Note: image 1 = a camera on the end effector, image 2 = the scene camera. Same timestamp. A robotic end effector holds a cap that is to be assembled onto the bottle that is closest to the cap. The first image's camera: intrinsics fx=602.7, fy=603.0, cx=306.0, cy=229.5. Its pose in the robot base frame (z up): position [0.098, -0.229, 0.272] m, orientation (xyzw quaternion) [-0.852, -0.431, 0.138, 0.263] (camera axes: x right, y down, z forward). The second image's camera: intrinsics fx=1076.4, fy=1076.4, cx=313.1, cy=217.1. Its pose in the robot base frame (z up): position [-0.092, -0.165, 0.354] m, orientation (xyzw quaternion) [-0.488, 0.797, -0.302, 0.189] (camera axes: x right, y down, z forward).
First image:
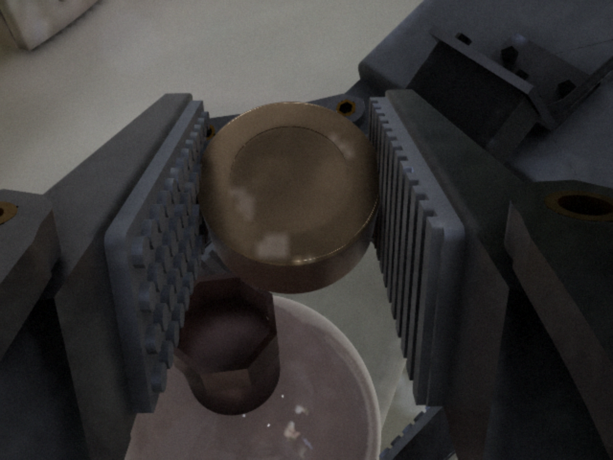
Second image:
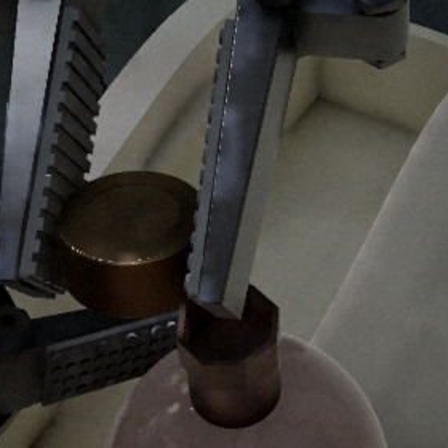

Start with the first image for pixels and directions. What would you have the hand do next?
Tilt the cap's rear end 10° away from the camera, pivoting on its bottom. Move the cap 16.2 mm left and 4.8 mm toward the camera. Then guide it straight on.
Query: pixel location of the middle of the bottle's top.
(221, 320)
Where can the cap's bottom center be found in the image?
(291, 216)
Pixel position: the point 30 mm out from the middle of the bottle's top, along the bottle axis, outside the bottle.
(198, 238)
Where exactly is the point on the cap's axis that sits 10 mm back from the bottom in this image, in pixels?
(290, 189)
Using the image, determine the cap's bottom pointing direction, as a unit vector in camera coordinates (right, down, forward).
[0.00, 0.41, 0.91]
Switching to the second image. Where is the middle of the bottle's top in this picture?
(227, 323)
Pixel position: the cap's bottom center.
(137, 269)
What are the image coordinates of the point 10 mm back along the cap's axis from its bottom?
(133, 230)
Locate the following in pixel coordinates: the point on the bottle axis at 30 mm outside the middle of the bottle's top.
(217, 234)
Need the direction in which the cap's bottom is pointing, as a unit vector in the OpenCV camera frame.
[-0.02, 0.78, 0.62]
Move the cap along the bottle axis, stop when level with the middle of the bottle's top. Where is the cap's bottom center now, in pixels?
(152, 342)
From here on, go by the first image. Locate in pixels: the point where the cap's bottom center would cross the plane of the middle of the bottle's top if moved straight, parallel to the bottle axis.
(295, 286)
